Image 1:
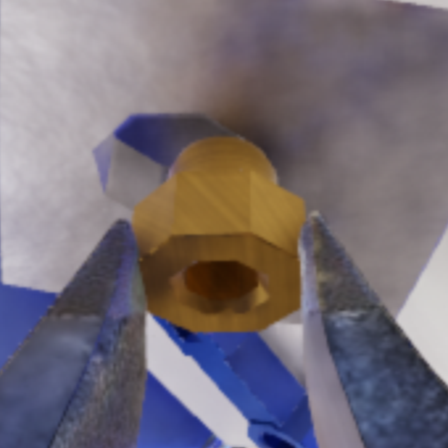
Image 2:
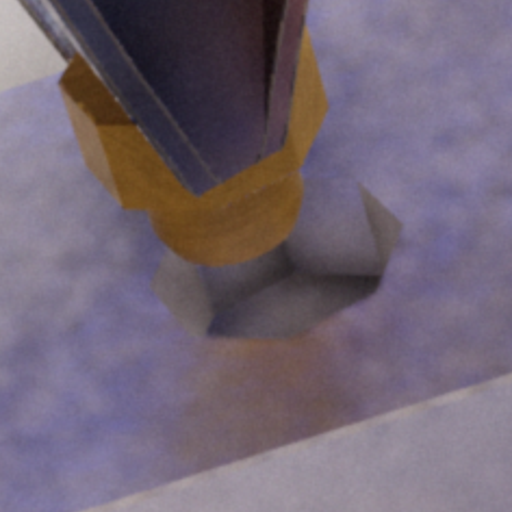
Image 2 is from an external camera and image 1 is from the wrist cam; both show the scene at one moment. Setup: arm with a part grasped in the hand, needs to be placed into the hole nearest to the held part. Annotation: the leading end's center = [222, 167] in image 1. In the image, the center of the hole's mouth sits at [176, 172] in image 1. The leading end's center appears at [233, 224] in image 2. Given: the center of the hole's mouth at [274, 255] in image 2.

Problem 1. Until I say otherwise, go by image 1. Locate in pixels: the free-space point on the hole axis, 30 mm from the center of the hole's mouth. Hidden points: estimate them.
[162, 340]
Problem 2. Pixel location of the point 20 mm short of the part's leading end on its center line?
[220, 276]
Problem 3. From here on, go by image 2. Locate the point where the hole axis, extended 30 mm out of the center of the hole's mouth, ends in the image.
[196, 14]
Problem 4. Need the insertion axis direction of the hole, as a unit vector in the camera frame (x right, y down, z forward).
[0.32, 0.77, 0.55]
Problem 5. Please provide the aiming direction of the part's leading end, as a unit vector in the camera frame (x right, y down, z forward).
[0.30, 0.79, 0.54]
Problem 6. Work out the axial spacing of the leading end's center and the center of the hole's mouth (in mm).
0.4 mm
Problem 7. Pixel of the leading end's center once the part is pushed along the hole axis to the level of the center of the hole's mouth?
[234, 227]
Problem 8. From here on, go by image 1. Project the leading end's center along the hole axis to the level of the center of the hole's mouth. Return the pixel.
[222, 165]
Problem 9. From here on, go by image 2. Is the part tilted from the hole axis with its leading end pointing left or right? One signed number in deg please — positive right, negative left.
-1.1
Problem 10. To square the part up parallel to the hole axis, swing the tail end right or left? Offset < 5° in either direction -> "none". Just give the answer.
none
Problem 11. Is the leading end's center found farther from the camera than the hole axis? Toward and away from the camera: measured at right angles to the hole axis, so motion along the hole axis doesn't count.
Yes
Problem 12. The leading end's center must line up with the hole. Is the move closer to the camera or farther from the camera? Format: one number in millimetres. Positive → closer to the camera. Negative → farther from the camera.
6.5
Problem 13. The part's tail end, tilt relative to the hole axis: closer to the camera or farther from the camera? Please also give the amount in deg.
Farther, 0.6°
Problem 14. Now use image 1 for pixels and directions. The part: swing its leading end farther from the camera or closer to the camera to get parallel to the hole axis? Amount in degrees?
Farther, 1.1°
